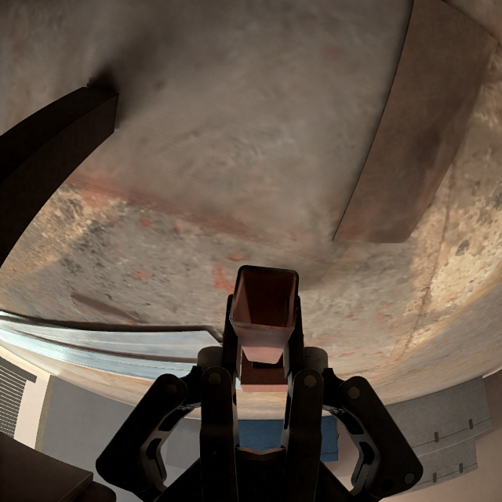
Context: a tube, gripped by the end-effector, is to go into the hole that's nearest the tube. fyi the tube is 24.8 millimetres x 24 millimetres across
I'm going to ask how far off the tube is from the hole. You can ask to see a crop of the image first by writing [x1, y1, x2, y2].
[210, 260, 340, 390]
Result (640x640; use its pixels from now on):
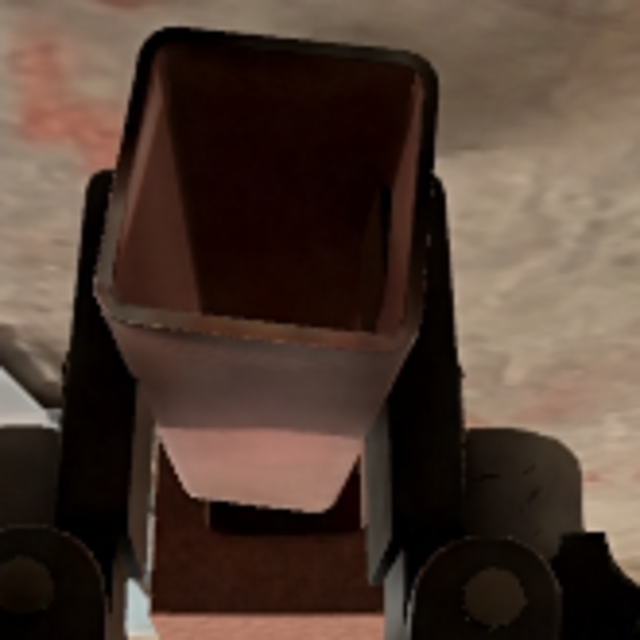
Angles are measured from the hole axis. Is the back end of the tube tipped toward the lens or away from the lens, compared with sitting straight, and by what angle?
Toward the lens, 9.8°
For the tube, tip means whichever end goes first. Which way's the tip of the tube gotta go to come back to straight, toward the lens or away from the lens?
Toward
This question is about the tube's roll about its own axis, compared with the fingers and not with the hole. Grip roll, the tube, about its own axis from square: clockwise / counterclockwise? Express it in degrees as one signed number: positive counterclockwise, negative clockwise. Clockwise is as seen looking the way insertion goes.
-6.4
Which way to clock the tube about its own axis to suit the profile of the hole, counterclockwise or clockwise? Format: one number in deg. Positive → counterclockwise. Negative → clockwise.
7.1
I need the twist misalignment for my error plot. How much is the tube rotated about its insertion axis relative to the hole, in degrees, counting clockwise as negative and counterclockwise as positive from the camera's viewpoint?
-7.1°
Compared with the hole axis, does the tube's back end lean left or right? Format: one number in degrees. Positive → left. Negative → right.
-0.6
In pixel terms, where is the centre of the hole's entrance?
[286, 456]
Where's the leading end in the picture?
[266, 429]
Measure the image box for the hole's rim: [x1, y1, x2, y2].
[203, 380, 369, 534]
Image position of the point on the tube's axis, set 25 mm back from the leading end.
[267, 398]
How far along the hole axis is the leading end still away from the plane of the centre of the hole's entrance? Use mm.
14.1 mm
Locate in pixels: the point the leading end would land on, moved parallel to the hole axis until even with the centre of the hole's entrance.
[267, 457]
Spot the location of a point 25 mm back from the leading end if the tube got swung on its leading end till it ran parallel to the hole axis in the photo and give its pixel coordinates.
[266, 368]
